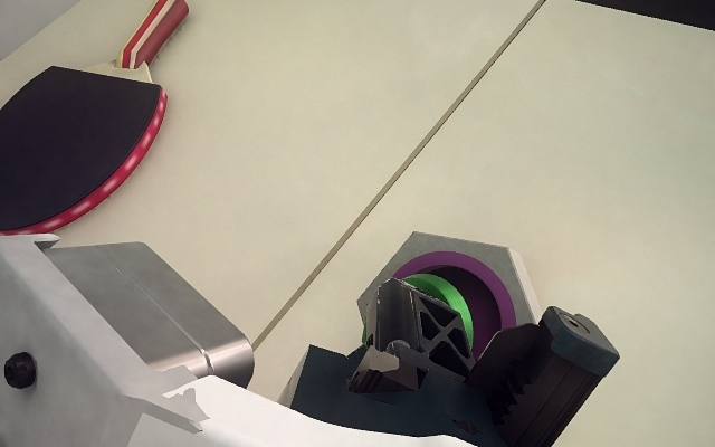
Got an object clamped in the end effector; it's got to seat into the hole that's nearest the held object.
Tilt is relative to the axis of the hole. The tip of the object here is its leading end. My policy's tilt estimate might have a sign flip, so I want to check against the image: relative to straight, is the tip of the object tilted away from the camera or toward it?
The tip is tilted toward the camera.
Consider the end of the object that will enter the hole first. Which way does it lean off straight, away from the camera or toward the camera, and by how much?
Toward the camera, 17°
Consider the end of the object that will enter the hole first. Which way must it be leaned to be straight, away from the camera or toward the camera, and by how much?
Away from the camera, 17°
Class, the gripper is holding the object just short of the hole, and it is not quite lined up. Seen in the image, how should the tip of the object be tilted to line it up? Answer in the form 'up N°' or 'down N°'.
up 4°
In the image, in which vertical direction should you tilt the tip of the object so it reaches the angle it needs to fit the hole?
Up
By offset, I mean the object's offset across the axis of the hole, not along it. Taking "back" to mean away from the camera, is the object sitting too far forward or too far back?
too far back
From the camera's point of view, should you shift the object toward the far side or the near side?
The near side
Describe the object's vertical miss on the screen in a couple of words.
Too far down
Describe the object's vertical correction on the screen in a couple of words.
Move it up
